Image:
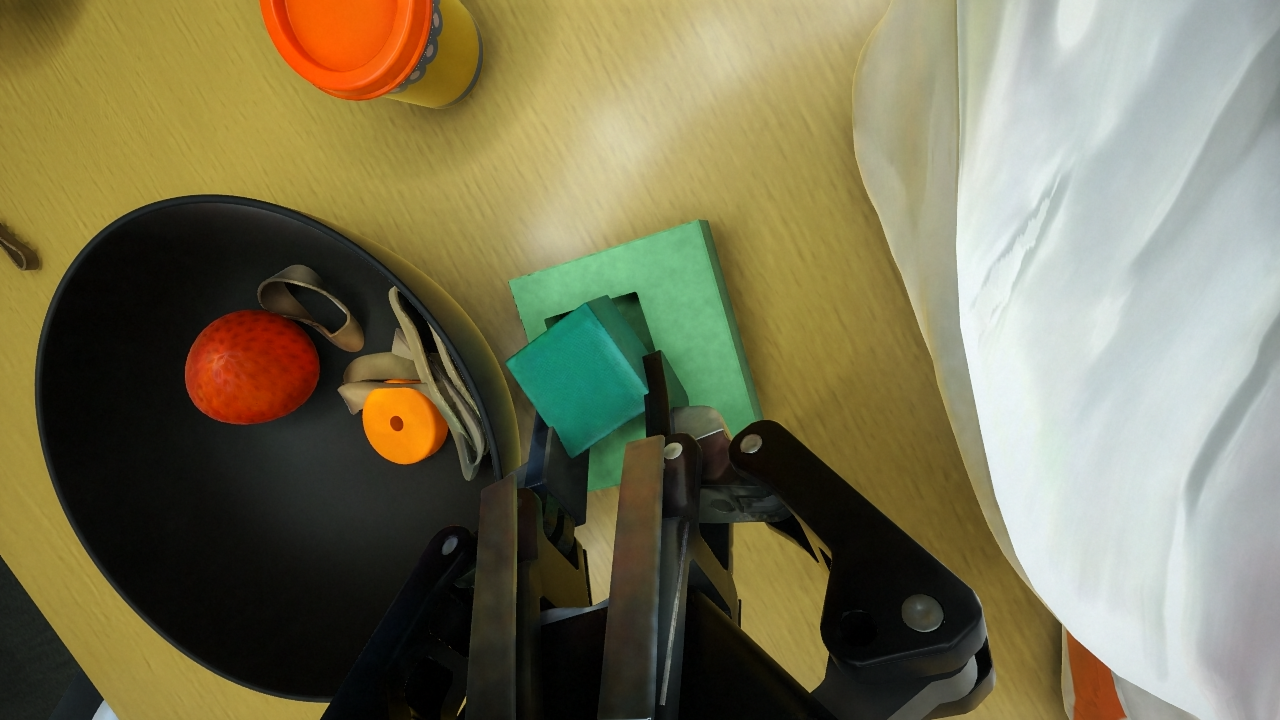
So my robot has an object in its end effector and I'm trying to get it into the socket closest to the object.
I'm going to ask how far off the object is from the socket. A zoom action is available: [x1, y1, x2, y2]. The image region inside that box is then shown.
[480, 210, 740, 470]
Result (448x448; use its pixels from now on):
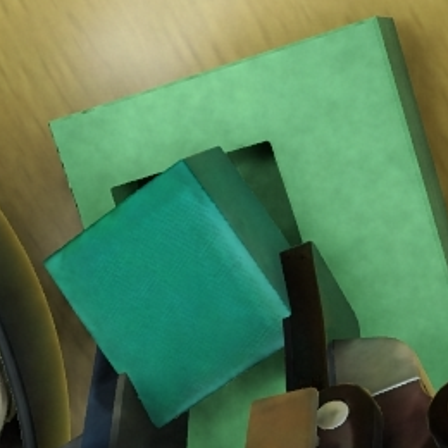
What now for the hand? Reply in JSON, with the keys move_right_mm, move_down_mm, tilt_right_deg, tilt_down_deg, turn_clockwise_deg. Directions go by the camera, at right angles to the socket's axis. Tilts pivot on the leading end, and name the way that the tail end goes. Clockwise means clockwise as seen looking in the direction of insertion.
{"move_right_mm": -0.2, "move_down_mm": -0.5, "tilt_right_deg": 0, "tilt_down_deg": 0, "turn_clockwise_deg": 18}
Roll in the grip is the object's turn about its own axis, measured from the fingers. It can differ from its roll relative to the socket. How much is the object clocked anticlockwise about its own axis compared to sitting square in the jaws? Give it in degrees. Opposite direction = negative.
12
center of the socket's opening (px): [216, 256]
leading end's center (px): [208, 266]
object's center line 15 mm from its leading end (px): [185, 286]
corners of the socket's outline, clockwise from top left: [107, 188], [271, 138], [328, 326], [166, 366]
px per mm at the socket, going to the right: 5.1
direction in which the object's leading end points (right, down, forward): [0.21, -0.22, 0.95]
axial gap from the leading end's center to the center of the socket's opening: 0.6 cm
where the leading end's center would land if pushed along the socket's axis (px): [217, 259]
